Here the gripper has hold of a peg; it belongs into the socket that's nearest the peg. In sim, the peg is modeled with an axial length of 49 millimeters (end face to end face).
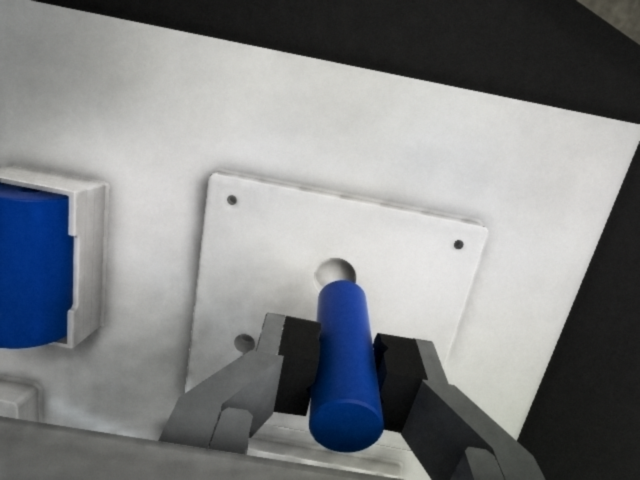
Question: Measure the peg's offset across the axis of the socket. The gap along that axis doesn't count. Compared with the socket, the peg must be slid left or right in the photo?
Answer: Left
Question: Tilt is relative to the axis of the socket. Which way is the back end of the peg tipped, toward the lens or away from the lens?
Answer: Away from the lens
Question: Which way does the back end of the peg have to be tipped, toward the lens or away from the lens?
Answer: Toward the lens
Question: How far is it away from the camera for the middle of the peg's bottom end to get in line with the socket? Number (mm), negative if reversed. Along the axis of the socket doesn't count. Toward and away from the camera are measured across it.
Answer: 4
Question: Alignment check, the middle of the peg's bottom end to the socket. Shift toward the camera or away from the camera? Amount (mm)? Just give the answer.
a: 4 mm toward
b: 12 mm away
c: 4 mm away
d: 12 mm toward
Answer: c
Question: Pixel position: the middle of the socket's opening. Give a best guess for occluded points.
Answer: [334, 278]
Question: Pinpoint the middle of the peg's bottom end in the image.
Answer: [342, 300]
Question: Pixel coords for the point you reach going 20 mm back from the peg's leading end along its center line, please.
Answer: [343, 339]
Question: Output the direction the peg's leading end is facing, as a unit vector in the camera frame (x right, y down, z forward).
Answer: [0.03, -0.41, 0.91]
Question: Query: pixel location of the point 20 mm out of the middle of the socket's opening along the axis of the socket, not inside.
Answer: [334, 298]
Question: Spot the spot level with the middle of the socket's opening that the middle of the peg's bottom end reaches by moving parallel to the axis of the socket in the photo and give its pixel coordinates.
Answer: [340, 269]
